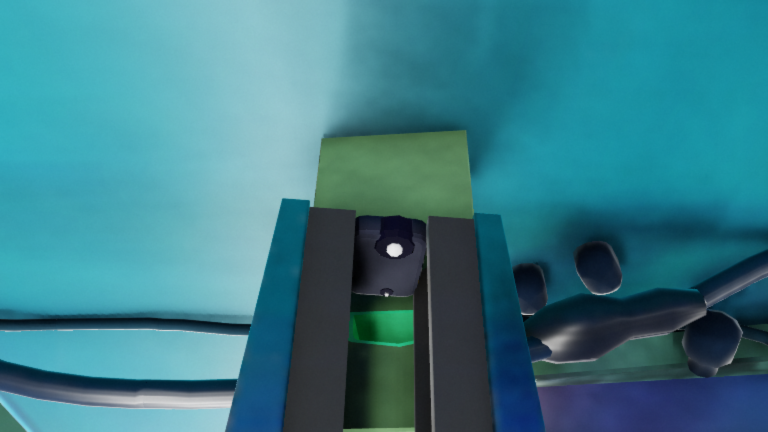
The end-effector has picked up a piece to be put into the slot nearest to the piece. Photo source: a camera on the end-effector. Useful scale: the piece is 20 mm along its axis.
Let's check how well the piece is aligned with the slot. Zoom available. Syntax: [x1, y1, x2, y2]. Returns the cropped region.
[280, 200, 490, 410]
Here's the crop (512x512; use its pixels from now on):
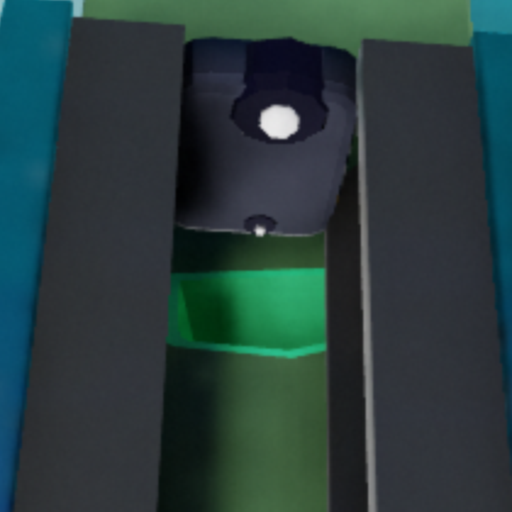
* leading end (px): (245, 217)
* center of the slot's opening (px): (273, 313)
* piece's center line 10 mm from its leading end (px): (258, 139)
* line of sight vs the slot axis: 31.8°
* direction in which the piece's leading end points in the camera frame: [-0.10, 0.63, 0.77]
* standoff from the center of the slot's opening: 5.4 mm
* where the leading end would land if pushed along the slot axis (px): (252, 256)
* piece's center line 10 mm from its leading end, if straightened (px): (231, 136)
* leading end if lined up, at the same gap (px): (267, 274)
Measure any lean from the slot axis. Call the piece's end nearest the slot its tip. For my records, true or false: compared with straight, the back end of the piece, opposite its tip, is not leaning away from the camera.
True
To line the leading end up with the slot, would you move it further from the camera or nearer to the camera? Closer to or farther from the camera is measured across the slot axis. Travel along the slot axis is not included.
nearer
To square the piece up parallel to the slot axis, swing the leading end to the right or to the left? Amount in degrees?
right, 10.6°
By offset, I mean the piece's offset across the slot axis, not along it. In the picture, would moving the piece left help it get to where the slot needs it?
No
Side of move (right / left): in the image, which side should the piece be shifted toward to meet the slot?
Right
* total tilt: 11.0°
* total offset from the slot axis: 5.5 mm
